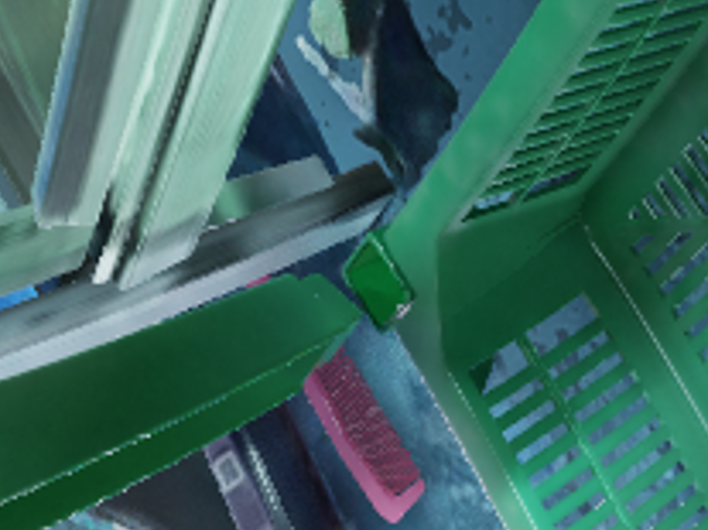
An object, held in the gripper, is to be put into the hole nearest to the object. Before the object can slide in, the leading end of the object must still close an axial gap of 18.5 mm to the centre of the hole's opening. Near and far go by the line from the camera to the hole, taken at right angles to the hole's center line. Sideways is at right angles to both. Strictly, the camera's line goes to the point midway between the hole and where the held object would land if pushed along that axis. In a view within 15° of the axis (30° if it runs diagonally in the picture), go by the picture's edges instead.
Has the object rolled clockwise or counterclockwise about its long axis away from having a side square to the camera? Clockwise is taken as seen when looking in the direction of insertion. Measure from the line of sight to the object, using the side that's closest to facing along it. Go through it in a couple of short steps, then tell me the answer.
Across its leading end, its midline runs from (301, 294) to (347, 338)
Square to the camera, that would run from (310, 286) to (337, 346)
So it's rolled about 25° counterclockwise
Answer: counterclockwise
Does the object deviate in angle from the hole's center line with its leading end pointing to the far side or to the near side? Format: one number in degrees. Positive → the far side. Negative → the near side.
31
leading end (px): (324, 316)
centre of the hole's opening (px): (374, 285)
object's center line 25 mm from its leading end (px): (281, 337)
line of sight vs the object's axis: 27 degrees
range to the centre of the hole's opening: 30.6 cm
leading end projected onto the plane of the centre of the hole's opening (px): (377, 290)
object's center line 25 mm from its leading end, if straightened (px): (246, 352)
